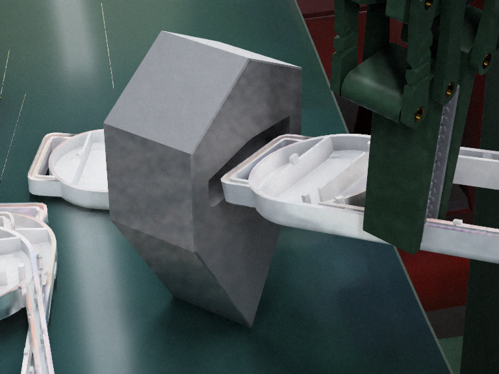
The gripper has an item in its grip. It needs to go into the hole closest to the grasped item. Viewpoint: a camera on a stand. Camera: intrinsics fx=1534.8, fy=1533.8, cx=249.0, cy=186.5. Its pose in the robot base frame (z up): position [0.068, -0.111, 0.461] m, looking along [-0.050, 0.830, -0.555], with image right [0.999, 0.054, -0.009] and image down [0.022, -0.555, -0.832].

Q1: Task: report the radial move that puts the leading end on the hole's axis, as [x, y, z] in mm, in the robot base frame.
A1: [3.7, 6.2, -1.1]
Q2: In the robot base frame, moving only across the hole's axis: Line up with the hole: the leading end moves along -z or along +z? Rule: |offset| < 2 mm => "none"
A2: none
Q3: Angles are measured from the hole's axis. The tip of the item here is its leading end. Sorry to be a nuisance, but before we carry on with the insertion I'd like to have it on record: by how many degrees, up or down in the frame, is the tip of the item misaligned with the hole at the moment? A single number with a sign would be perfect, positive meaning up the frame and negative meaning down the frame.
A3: -9°
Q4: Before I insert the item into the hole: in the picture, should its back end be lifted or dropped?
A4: Dropped
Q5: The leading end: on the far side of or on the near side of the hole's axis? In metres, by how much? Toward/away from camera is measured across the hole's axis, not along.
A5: near side, 0.0064 m
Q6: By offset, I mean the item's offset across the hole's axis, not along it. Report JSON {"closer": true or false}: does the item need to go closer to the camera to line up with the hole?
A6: {"closer": false}
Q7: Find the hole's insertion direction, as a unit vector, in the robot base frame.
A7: [-0.86, 0.51, 0.00]
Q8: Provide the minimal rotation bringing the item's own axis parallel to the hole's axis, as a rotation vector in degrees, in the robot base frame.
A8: [7, 12, 3]
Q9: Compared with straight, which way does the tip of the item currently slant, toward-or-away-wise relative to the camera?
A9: Away from the camera
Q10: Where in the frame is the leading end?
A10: (251, 167)
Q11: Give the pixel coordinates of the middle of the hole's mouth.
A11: (250, 158)
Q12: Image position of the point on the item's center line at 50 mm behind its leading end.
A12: (344, 181)
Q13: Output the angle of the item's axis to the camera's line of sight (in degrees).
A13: 51°
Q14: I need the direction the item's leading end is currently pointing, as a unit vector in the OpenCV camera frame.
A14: [-0.77, -0.12, 0.62]
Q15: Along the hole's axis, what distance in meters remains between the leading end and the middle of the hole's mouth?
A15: 0.0056 m
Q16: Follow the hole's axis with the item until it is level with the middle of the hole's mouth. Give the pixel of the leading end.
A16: (241, 163)
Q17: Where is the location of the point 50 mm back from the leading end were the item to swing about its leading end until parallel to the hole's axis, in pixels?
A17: (350, 202)
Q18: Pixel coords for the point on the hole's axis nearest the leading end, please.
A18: (260, 161)
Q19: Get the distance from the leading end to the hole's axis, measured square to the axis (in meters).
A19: 0.0073 m
